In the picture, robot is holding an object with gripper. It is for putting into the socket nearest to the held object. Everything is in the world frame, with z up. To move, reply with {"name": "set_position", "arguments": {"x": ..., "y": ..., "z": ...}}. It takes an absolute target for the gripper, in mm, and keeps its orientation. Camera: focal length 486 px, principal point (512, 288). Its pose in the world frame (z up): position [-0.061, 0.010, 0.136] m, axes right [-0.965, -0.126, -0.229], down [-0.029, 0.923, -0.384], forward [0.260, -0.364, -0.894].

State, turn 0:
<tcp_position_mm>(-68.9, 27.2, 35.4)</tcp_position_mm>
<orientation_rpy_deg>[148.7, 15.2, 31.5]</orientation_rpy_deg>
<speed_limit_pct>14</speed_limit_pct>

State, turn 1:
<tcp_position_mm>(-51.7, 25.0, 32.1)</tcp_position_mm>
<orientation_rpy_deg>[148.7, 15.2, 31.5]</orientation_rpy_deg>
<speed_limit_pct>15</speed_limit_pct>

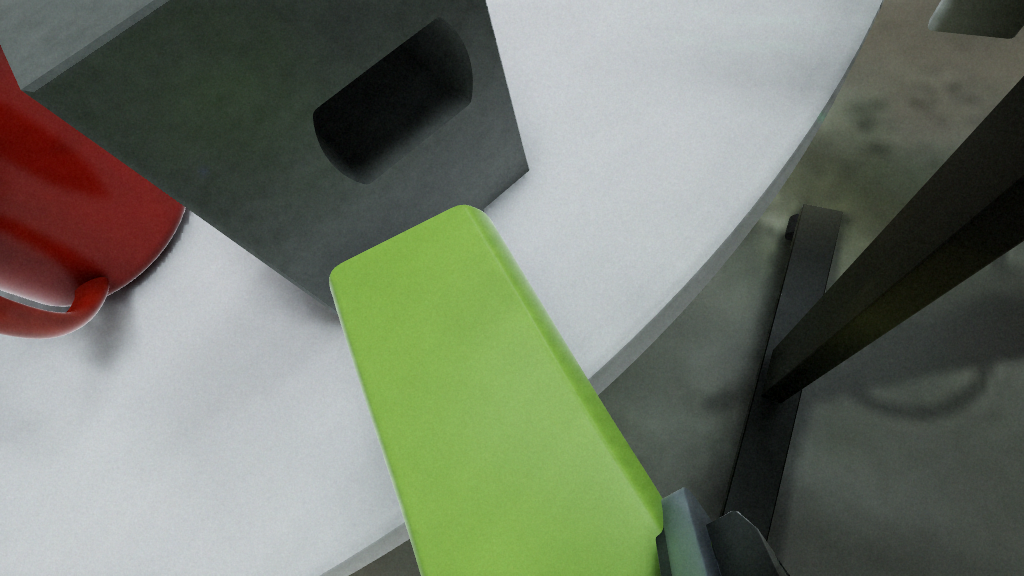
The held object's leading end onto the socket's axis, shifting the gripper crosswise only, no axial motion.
{"name": "set_position", "arguments": {"x": -66.1, "y": 8.5, "z": 40.1}}
